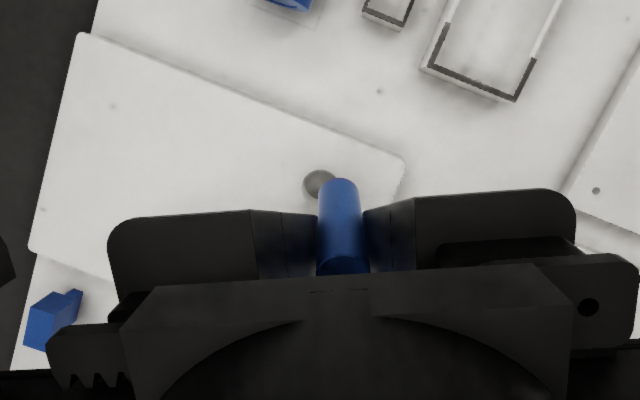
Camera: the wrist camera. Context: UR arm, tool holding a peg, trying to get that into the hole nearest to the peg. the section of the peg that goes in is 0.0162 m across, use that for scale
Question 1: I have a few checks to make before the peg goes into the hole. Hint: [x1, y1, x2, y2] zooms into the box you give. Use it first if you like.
[230, 130, 400, 300]
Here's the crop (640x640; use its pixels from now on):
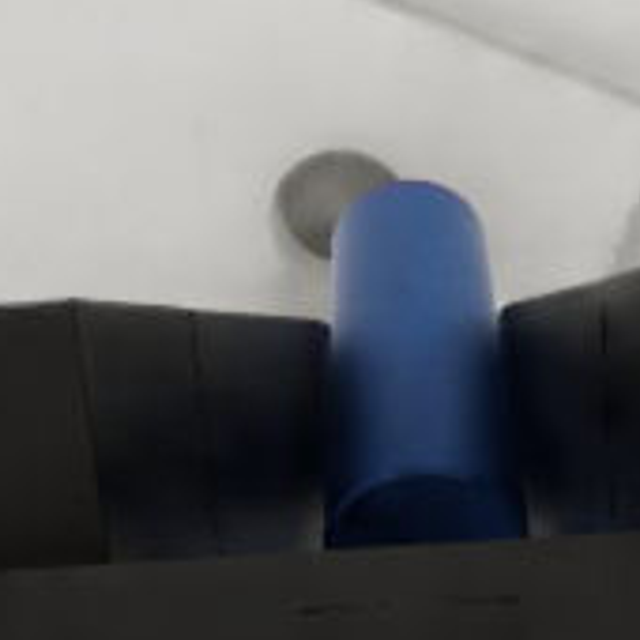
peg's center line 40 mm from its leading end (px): (415, 472)
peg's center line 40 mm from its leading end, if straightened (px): (403, 357)
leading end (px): (409, 246)
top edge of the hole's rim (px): (340, 149)
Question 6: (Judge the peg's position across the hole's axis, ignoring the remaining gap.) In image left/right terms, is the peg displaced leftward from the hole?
No
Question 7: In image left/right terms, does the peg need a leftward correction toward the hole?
Yes
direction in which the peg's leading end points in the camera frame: [0.02, -0.48, 0.88]
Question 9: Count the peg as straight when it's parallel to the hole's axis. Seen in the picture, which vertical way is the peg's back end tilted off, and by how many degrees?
Down, 15°
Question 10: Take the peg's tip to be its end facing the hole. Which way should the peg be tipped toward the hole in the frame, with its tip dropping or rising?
dropping
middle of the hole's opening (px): (340, 221)
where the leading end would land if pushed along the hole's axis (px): (411, 205)
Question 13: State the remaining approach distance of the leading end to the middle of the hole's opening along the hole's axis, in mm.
Hard to tell when looking along the axis: probably 4 to 25 mm. A look from the side would help.
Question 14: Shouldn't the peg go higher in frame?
No
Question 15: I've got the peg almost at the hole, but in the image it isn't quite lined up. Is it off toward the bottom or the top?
top
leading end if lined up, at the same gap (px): (329, 263)
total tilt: 15 degrees
